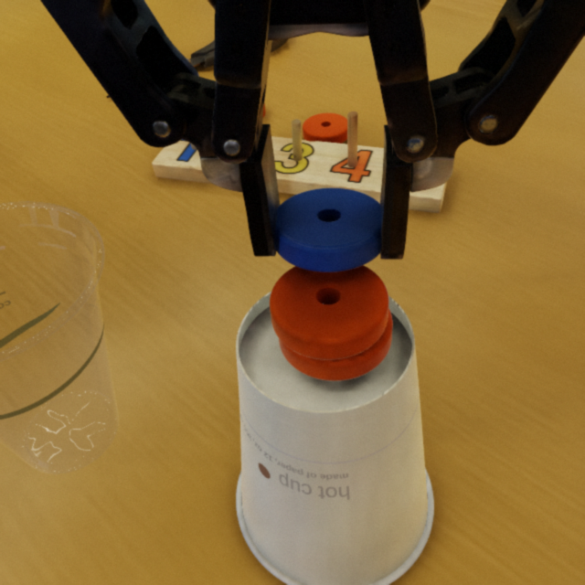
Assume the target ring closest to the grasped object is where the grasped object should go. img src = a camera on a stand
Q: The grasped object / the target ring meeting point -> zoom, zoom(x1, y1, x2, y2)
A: zoom(180, 110, 490, 420)
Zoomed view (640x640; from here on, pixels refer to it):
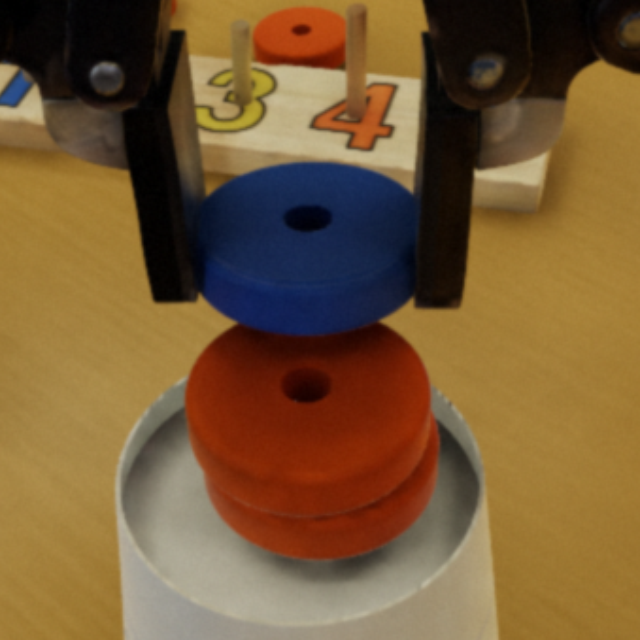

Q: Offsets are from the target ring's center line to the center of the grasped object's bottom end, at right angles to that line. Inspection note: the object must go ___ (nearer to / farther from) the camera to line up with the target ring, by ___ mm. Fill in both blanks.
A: Nearer to, 21.5 mm

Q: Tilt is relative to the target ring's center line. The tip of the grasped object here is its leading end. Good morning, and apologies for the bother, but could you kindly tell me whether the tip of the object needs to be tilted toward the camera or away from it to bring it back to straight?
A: Away

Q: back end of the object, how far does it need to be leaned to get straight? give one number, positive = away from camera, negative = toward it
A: -6°

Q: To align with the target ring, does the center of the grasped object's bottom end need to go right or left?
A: left

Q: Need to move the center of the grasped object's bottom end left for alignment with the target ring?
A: yes
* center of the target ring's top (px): [306, 383]
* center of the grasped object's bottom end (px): [309, 270]
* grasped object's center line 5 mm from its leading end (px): [308, 243]
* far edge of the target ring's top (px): [303, 301]
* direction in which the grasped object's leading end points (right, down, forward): [0.06, 0.78, 0.63]
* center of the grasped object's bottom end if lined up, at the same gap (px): [305, 363]
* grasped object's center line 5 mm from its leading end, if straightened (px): [308, 245]
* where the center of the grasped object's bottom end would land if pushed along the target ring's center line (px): [310, 289]
